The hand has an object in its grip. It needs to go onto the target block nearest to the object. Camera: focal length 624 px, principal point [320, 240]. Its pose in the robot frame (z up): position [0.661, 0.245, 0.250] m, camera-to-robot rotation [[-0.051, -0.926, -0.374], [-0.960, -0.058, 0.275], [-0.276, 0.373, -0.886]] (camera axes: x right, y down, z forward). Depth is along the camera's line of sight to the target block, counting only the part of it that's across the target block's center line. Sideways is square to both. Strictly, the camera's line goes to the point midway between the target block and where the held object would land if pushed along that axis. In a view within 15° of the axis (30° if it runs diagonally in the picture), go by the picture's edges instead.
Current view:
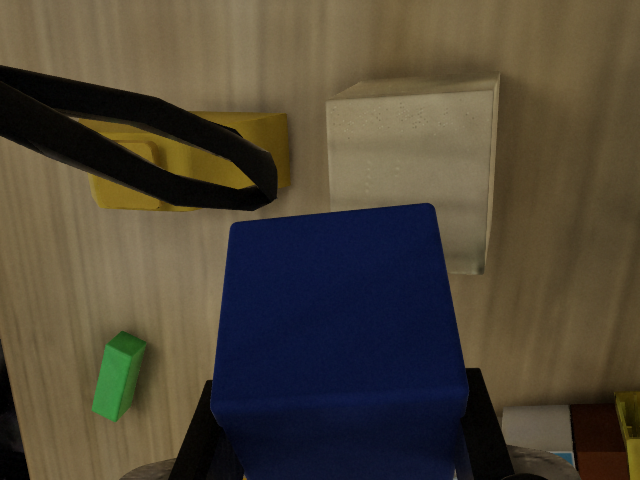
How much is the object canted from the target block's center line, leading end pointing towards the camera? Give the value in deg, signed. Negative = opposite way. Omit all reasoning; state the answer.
19
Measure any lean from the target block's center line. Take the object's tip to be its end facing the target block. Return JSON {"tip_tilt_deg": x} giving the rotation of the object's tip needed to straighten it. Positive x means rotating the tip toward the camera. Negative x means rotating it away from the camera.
{"tip_tilt_deg": -19}
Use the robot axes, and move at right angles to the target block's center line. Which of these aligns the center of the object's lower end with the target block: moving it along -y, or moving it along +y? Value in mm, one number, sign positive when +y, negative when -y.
-11.8
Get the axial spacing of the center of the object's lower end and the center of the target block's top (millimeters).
46.4
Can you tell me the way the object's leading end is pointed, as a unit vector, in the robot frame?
[0.46, 0.22, -0.86]
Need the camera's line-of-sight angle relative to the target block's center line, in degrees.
20
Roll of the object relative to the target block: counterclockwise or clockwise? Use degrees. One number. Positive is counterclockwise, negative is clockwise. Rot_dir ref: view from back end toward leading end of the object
-1
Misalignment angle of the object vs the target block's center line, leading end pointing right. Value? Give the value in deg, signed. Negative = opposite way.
-24
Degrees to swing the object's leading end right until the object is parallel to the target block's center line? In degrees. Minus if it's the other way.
24
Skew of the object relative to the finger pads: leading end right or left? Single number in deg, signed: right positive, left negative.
0
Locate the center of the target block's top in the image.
[405, 189]
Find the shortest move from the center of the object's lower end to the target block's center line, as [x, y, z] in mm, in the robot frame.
[9.8, -11.8, 0.0]
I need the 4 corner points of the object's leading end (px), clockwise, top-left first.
[227, 212], [434, 198], [426, 321], [263, 329]
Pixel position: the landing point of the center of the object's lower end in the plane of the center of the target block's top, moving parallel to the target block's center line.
[371, 216]
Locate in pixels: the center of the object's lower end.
[337, 272]
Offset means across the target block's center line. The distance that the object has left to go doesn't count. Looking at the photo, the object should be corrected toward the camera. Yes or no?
Yes
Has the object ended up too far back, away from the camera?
Yes
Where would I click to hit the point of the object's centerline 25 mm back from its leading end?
[339, 351]
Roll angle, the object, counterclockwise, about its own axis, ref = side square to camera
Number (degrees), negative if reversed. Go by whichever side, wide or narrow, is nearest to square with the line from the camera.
4
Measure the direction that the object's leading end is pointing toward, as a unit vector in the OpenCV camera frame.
[0.00, -0.76, 0.65]
